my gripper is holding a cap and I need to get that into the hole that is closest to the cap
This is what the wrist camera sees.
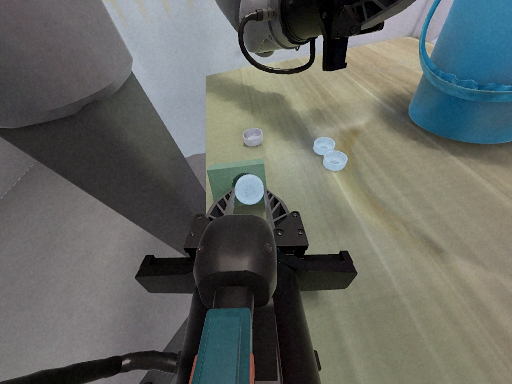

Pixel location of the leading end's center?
(249, 188)
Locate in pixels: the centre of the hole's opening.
(245, 186)
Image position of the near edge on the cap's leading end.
(250, 174)
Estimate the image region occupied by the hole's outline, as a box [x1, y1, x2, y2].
[231, 172, 259, 199]
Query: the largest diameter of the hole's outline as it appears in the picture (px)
28
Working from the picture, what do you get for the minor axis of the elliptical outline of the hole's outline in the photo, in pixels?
26
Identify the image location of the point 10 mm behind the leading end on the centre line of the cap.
(249, 190)
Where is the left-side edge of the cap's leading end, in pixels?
(235, 186)
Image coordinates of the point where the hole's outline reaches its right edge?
(259, 187)
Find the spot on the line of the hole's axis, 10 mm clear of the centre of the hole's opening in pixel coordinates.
(245, 189)
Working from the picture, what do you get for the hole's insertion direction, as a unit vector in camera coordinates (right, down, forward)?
[-0.02, -0.37, 0.93]
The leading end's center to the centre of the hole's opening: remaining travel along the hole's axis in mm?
Hard to tell from this far: probably 2 to 23 mm. A closer look would help.
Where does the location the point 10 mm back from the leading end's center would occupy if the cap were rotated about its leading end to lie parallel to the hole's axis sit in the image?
(249, 191)
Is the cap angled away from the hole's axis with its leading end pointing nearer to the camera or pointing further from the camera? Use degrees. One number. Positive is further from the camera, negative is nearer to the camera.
3.6
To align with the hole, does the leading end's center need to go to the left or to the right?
left
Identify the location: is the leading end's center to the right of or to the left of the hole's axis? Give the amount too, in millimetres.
4.9 mm right
